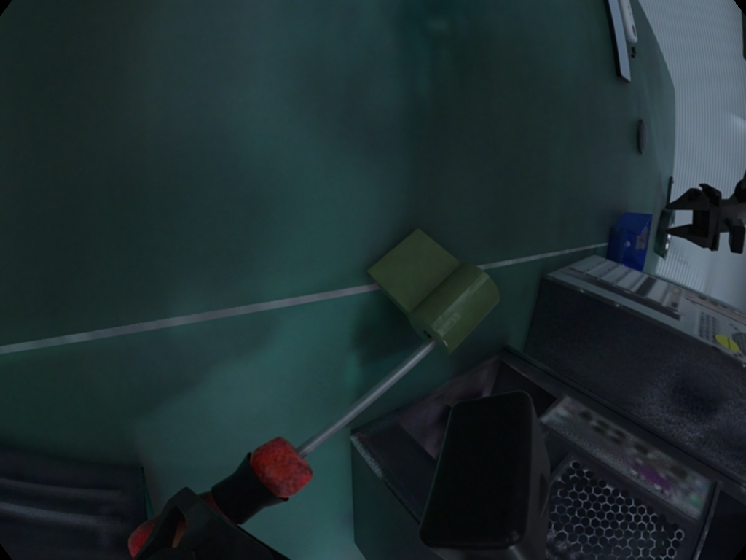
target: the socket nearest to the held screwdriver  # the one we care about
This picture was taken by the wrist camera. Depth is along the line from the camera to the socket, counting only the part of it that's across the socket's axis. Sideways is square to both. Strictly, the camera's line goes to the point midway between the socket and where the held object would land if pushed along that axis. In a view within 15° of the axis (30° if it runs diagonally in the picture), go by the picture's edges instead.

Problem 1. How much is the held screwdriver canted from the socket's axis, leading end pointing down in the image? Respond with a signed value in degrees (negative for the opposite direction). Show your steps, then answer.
Leading end at (432, 341)
50 mm back along its center line: (360, 405)
If it were straight, that would be at (361, 407)
The difference has a component of 2.5 px up in the image
At about 2.04 px/mm, that's 2.5 / 2.04 = 1.2 mm
Its rear end leans asin(1.2 / 50) = 1° that way, so its leading end points down in the image
Final answer: 1
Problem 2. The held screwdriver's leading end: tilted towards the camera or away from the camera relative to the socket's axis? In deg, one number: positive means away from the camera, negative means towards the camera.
11
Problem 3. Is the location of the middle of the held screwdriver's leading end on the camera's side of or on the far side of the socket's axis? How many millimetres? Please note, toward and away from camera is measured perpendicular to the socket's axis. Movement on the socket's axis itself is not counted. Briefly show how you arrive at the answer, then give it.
Leading end at (432, 341), socket at (427, 334)
Gap along the axis ≈ 1.0 mm
Pushed straight in, it lands at (434, 340)
Its miss has a component of 0.8 px towards the camera
Scale that way ≈ 0.47 px/mm
Offset = 0.8 / 0.47 = 1.7 mm
Final answer: camera's side, 1.7 mm
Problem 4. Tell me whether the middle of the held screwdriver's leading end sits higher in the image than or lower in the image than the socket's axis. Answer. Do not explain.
lower
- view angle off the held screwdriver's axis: 65°
